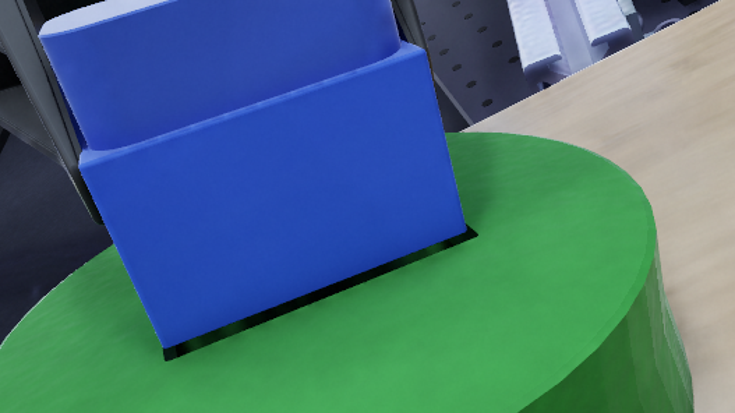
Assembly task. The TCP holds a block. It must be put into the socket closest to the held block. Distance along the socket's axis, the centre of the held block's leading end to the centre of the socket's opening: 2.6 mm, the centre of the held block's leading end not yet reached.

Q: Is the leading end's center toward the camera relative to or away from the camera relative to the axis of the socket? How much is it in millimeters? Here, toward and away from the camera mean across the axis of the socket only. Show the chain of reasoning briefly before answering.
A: Leading end at (304, 257), socket at (309, 263)
Gap along the axis ≈ 2.6 mm
Pushed straight in, it lands at (307, 267)
Its miss has a component of 3.5 px toward the camera
Scale that way ≈ 2.01 px/mm
Offset = 3.5 / 2.01 = 1.7 mm
Final answer: toward, 1.7 mm
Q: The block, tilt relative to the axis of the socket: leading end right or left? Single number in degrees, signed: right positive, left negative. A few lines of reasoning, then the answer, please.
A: Leading end at (304, 257)
50 mm back along its center line: (223, 24)
If it were straight, that would be at (221, 24)
The difference has a component of 2.6 px right
At about 5.51 px/mm, that's 2.6 / 5.51 = 0.5 mm
Its tail end leans asin(0.5 / 50) = 1° that way, so its leading end points left
Final answer: -1
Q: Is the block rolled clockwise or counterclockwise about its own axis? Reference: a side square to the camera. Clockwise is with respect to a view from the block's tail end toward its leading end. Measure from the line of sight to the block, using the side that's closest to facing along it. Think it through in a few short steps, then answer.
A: Across its leading end, its midline runs from (158, 313) to (440, 206)
Square to the camera, that would run from (157, 307) to (444, 210)
So it's rolled about 5° counterclockwise
Final answer: counterclockwise
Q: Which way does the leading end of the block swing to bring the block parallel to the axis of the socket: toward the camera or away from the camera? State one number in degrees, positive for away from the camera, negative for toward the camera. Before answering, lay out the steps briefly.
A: If it were straight, the block would be seen about 65° from end-on
It's seen about 64° from end-on
Its tail end leans 65 - 64 = 1° toward the camera, so its leading end points away from the camera
Final answer: -1
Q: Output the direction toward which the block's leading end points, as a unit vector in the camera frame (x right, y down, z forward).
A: [0.24, 0.85, 0.46]
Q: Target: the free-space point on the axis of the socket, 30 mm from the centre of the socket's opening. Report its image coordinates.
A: (263, 134)
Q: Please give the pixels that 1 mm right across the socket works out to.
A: 4.7
